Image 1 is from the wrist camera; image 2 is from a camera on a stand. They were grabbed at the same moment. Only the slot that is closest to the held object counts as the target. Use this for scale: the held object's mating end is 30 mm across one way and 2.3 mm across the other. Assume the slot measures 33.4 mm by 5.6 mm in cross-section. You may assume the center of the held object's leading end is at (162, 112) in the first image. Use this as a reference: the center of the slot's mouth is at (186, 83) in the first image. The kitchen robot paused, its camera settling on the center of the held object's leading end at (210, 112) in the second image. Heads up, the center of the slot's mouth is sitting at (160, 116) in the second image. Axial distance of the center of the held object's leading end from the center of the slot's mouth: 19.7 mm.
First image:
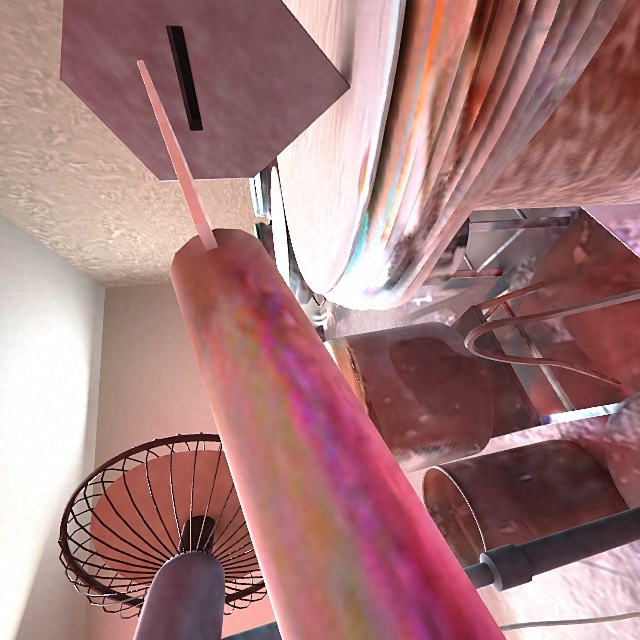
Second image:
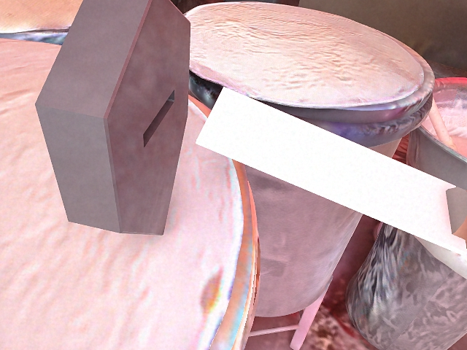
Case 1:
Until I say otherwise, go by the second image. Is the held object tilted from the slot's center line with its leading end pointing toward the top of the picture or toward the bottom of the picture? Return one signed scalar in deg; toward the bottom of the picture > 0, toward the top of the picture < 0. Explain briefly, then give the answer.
Leading end at (210, 112)
50 mm back along its center line: (342, 170)
If it were straight, that would be at (356, 142)
The difference has a component of 31.4 px toward the bottom of the picture
At about 2.95 px/mm, that's 31.4 / 2.95 = 10.6 mm
Its rear end leans asin(10.6 / 50) = 12° that way, so its leading end points toward the top of the picture
So: -12
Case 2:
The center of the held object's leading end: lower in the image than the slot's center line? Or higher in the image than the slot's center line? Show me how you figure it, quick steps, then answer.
Leading end at (210, 112), slot at (160, 116)
Gap along the axis ≈ 19.7 mm
Pushed straight in, it lands at (155, 101)
Its miss has a component of 13.1 px toward the top of the picture
Scale that way ≈ 2.81 px/mm
Offset = 13.1 / 2.81 = 4.7 mm
So: higher
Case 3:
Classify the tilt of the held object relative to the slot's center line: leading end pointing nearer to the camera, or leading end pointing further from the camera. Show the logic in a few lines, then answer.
If it were straight, the held object would be seen about 80° from end-on
It's seen about 86° from end-on
Its rear end leans 86 - 80 = 6° further from the camera, so its leading end points nearer to the camera
So: nearer
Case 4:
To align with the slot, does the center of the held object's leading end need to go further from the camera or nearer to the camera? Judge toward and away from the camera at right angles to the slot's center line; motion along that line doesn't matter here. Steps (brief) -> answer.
The second image: leading end at (210, 112), slot at (160, 116)
The first image: leading end at (162, 112), slot at (186, 83)
Let g be the gap along the axis, d the offset away from the second image's camera, and s the offset downward in the second image
s ≈ -4.7 mm
In the second image it looks 16.3 mm out along the axis: 0.96 g + 0.29 d + 0.01 s = 16.3
In the first image it looks 12.2 mm out along the axis: 0.23 g - 0.97 d + 0.11 s = 12.2
Solving: g = 19.6 mm, d = -8.5 mm
So: further
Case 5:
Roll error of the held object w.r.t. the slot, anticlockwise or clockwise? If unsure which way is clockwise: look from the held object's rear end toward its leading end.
anticlockwise
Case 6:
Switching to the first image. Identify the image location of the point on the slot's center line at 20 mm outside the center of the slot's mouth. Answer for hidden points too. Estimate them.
(183, 98)
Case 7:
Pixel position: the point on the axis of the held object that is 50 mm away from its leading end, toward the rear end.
(190, 176)
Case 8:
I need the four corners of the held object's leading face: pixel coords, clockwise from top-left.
(136, 60), (142, 59), (182, 153), (178, 155)
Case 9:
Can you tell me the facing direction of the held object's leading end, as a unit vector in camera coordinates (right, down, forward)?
[-0.44, -0.72, 0.53]
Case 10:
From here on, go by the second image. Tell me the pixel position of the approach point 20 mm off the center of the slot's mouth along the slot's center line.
(212, 126)
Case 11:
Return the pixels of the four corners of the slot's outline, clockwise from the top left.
(174, 89), (174, 101), (143, 148), (143, 134)
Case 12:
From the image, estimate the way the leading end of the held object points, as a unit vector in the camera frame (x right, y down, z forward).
[-0.92, -0.40, -0.06]
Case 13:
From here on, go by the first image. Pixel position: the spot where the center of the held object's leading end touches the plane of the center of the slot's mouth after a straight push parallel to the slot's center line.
(167, 97)
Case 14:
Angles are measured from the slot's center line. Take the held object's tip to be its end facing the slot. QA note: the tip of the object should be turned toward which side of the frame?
Right
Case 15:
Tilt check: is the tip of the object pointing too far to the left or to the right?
left
